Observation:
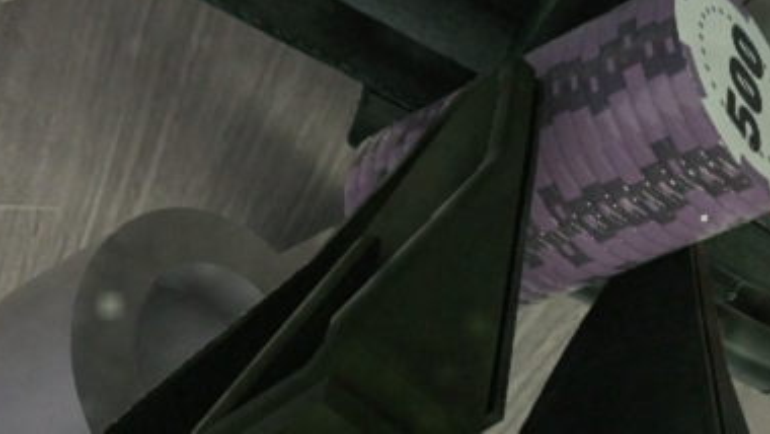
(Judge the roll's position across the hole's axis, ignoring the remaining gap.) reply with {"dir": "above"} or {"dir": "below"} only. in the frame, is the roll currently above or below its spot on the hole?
{"dir": "above"}
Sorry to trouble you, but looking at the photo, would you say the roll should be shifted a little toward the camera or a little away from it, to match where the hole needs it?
away
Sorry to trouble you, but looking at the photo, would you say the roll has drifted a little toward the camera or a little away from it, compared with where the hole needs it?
toward
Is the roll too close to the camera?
Yes.
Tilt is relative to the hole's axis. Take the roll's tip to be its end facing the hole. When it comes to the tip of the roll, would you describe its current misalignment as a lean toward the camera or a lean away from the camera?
Away
